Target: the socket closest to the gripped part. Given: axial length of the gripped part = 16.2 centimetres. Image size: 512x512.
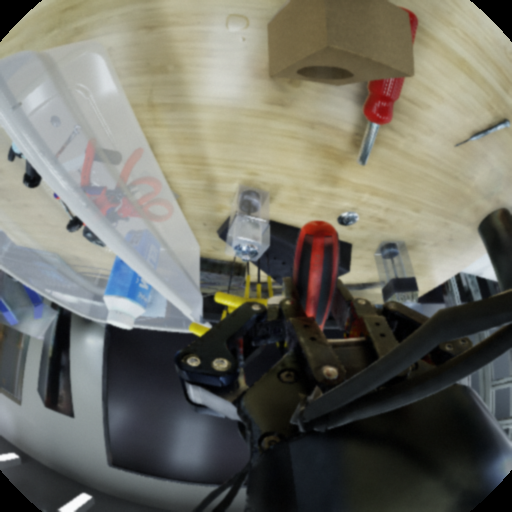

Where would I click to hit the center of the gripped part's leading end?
[319, 222]

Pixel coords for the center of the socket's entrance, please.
[325, 73]

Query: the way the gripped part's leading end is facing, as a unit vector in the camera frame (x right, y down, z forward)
[-0.03, -0.91, -0.41]

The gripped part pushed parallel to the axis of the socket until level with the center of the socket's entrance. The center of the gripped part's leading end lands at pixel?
[324, 71]

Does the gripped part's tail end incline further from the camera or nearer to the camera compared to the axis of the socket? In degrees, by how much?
nearer, 7°

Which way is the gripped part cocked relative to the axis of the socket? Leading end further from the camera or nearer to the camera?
further

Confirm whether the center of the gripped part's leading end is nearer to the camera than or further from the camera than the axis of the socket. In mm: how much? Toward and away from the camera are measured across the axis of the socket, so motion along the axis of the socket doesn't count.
Hard to tell from this view: somewhere between 13.0 mm nearer and 2.0 mm nearer. A closer look or another angle would help.

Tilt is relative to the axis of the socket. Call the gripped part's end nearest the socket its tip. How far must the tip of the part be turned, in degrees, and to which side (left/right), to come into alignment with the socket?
2 degrees, right

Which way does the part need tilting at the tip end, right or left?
Right

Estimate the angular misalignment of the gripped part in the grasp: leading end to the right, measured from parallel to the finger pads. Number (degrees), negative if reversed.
-2
